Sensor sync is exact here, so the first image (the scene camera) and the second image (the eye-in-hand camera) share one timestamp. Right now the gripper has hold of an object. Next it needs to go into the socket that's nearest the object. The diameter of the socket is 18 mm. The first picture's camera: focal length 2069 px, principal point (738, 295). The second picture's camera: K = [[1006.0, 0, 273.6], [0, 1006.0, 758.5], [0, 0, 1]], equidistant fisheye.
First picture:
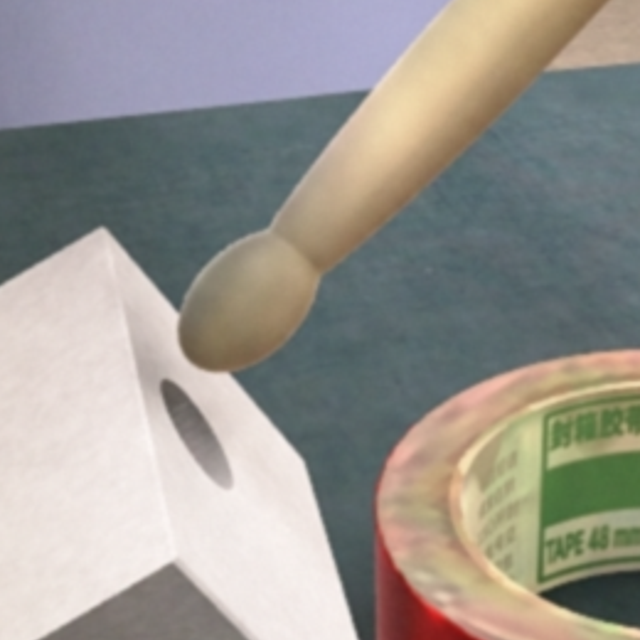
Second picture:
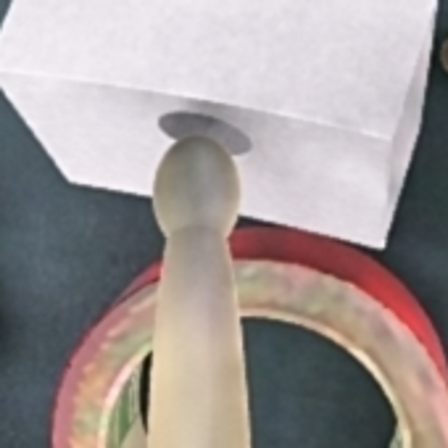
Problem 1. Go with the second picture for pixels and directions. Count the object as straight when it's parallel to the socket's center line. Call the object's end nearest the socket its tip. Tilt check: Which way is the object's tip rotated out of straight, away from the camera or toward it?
The tip is rotated 13° away from the camera.
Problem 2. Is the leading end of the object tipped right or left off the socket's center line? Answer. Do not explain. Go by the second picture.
Left
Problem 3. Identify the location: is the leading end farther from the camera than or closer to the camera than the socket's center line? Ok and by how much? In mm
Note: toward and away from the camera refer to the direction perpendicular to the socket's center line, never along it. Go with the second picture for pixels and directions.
Closer, 10 mm
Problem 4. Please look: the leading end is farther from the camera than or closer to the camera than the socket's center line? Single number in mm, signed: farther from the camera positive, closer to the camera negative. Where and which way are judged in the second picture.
-10
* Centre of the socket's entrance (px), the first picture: (197, 434)
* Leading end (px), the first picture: (190, 363)
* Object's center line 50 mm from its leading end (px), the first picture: (438, 99)
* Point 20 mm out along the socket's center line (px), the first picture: (321, 361)
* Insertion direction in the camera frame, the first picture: [-0.86, 0.51, -0.02]
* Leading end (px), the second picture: (197, 138)
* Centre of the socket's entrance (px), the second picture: (204, 134)
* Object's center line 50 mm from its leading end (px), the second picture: (198, 398)
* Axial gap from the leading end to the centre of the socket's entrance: 5 mm
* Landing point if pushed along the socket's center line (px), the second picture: (206, 112)
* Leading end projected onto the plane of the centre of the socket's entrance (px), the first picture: (156, 383)
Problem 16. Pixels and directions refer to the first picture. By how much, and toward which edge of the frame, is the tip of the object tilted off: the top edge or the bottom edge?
17° toward the bottom edge
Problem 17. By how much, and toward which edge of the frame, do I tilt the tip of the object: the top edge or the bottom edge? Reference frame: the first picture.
17° toward the top edge
